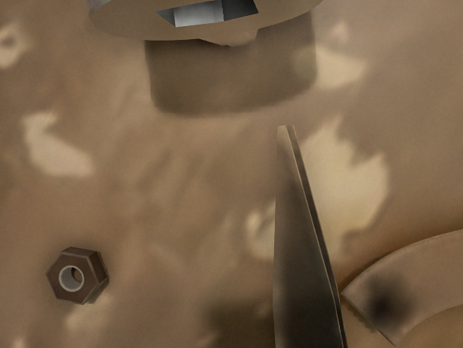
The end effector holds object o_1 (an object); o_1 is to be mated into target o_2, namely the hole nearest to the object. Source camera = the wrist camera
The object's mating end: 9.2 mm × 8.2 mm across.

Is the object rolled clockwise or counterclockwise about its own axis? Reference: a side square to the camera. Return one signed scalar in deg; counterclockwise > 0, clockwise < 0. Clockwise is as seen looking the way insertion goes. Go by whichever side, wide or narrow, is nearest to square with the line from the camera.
+10
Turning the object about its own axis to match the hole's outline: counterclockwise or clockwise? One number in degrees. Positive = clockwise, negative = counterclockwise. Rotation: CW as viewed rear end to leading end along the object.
+7
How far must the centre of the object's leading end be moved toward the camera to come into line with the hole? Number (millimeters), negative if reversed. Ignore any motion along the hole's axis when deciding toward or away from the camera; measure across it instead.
-0.1
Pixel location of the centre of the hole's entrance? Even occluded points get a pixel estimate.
[210, 13]
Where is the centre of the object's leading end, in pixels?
[285, 124]
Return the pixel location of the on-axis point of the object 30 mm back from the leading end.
[308, 312]
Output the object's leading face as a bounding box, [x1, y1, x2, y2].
[276, 123, 294, 126]
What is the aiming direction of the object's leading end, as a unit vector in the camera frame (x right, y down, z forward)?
[-0.13, -0.99, -0.09]
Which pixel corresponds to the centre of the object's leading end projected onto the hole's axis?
[225, 132]
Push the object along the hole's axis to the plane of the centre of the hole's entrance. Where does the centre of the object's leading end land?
[271, 4]
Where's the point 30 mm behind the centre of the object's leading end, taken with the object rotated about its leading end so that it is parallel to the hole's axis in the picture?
[308, 314]
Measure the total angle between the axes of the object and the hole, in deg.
1°
